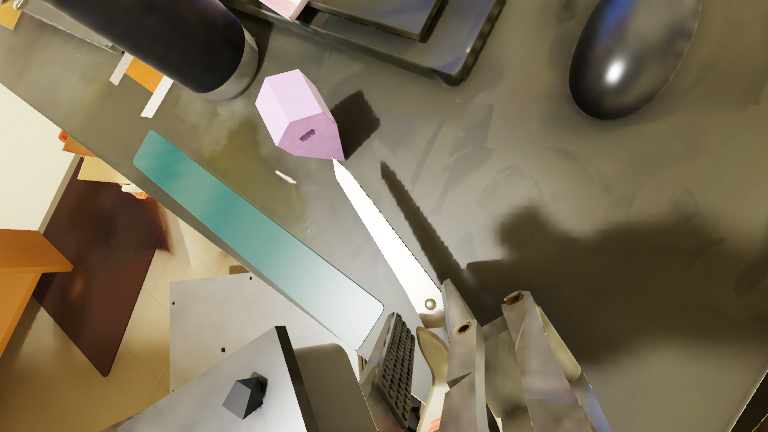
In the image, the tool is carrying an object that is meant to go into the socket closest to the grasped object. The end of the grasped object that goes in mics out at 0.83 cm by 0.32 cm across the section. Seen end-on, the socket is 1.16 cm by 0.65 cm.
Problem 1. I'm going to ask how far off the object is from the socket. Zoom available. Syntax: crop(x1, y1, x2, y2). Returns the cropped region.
crop(270, 90, 370, 190)
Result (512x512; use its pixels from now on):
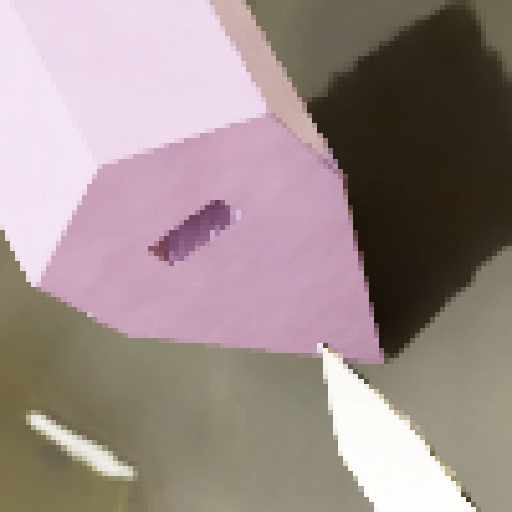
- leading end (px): [322, 342]
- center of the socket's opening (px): [194, 232]
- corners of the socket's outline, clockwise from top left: [145, 249], [217, 196], [242, 216], [173, 267]
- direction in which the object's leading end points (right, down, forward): [-0.50, -0.86, 0.12]
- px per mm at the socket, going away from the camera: 4.6
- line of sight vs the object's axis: 69°
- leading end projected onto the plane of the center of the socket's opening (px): [245, 202]
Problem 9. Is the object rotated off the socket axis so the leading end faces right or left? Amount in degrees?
left, 1°
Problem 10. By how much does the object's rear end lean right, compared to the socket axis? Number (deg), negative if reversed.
+1
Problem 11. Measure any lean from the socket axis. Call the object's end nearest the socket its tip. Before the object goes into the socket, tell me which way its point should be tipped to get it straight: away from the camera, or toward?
Away
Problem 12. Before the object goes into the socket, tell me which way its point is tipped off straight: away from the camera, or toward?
Toward
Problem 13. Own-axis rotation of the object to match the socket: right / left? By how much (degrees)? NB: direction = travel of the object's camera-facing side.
Can't tell exactly from this view: probably between 28° left and 4° right. A closer look or another angle would help.
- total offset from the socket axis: 0.76 cm
